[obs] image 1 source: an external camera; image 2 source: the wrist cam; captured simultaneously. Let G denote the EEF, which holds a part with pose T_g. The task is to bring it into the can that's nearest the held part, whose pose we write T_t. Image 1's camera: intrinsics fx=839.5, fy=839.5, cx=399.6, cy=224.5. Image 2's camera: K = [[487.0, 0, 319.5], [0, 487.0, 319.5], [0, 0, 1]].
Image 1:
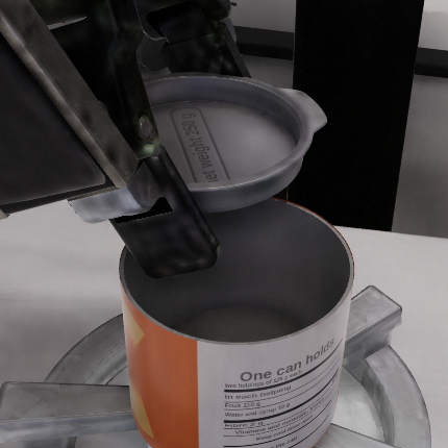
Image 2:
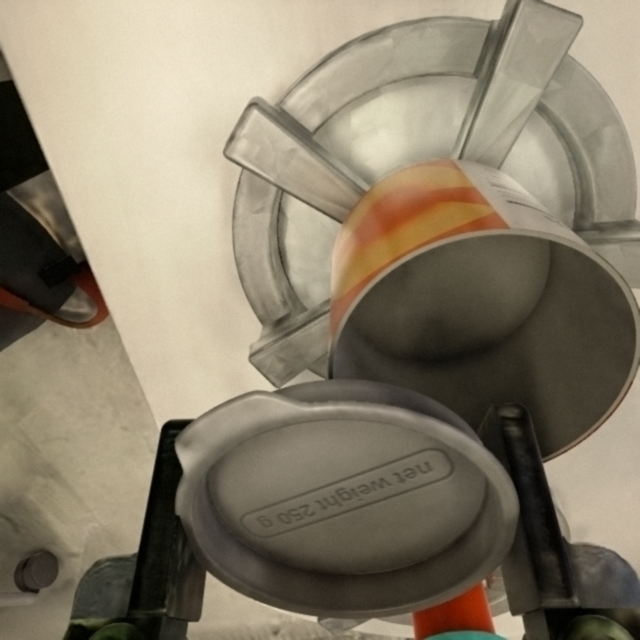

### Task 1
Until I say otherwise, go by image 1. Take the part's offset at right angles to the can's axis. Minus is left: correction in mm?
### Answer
11.2 mm
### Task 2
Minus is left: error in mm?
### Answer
-11.2 mm
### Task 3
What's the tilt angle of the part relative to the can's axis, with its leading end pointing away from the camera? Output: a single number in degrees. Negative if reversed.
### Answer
-0.8
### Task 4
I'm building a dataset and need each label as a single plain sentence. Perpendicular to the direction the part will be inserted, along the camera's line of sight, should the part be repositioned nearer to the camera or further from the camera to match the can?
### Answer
It should be repositioned nearer to the camera.
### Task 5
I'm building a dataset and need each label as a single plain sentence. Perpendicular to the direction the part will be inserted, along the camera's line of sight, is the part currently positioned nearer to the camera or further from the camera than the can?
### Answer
It is positioned further from the camera.
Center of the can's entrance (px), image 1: [239, 262]
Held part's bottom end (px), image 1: [200, 152]
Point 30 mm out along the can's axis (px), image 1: [241, 174]
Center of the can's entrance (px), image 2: [479, 372]
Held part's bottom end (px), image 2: [344, 490]
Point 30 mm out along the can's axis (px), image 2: [525, 486]
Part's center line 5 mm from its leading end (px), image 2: [344, 511]
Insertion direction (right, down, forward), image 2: [0.04, -0.51, 0.86]
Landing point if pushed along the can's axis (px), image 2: [344, 441]
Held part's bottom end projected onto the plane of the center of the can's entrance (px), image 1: [201, 191]
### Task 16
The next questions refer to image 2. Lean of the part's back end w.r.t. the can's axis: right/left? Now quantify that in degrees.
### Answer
Left, 0.7°
